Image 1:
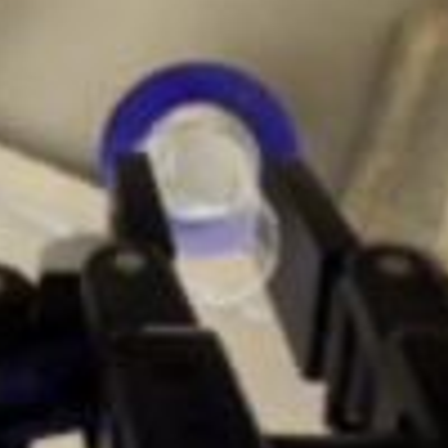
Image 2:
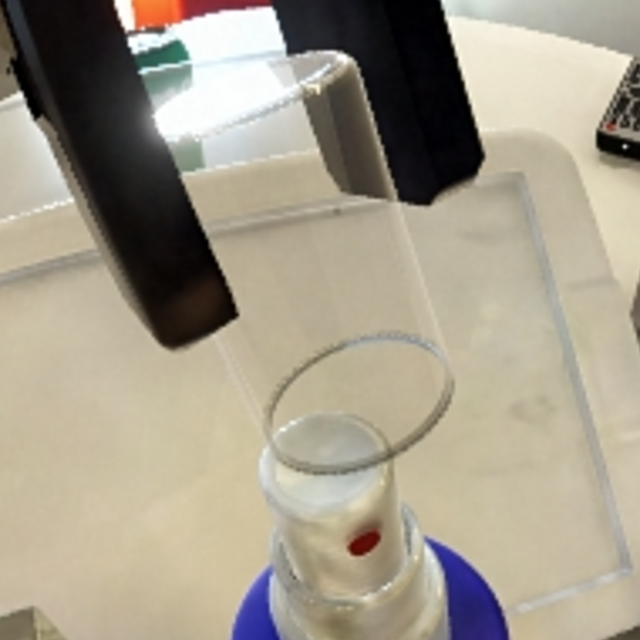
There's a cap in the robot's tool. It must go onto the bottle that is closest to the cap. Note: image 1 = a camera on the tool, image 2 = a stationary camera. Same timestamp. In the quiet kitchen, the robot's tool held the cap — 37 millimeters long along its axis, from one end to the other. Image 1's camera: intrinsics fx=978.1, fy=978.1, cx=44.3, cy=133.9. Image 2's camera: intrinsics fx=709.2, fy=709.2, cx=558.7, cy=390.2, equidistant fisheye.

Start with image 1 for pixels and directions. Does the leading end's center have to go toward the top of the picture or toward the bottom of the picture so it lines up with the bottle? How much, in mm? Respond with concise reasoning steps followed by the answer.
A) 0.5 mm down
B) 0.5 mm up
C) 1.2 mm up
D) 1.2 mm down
Leading end at (181, 179), bottle at (211, 172)
Gap along the axis ≈ 5.0 mm
Pushed straight on, it lands at (181, 177)
Its miss has a component of 5.8 px toward the bottom of the picture
Scale that way ≈ 4.95 px/mm
Offset = 5.8 / 4.95 = 1.2 mm
=> C
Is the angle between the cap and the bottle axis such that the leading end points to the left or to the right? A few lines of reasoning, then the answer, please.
Leading end at (181, 179)
30 mm back along its center line: (208, 232)
If it were straight, that would be at (186, 189)
The difference has a component of 23.2 px to the right
At about 6.05 px/mm, that's 23.2 / 6.05 = 3.8 mm
Its rear end leans asin(3.8 / 30) = 7° that way, so its leading end points to the left
=> Left
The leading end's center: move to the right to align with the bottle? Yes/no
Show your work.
Leading end at (181, 179), bottle at (211, 172)
Gap along the axis ≈ 5.0 mm
Pushed straight on, it lands at (181, 177)
Its miss has a component of 30.0 px to the left
Scale that way ≈ 5.01 px/mm
Offset = 30.0 / 5.01 = 6.0 mm
=> Yes
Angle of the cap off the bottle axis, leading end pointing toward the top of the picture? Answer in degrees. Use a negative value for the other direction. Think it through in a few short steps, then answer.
Leading end at (181, 179)
30 mm back along its center line: (208, 232)
If it were straight, that would be at (186, 189)
The difference has a component of 42.8 px toward the bottom of the picture
At about 5.98 px/mm, that's 42.8 / 5.98 = 7.2 mm
Its rear end leans asin(7.2 / 30) = 14° that way, so its leading end points toward the top of the picture
=> 14
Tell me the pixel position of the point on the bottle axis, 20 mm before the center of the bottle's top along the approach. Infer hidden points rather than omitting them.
(217, 177)
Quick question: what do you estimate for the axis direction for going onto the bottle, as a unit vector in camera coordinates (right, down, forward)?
[0.11, -0.01, 0.99]
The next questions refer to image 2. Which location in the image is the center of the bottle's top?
(325, 459)
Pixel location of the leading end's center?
(356, 399)
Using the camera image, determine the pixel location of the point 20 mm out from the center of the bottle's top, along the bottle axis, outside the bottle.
(303, 327)
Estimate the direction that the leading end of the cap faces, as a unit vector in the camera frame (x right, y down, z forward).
[0.13, 0.74, 0.66]
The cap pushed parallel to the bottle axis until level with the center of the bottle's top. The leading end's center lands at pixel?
(360, 428)
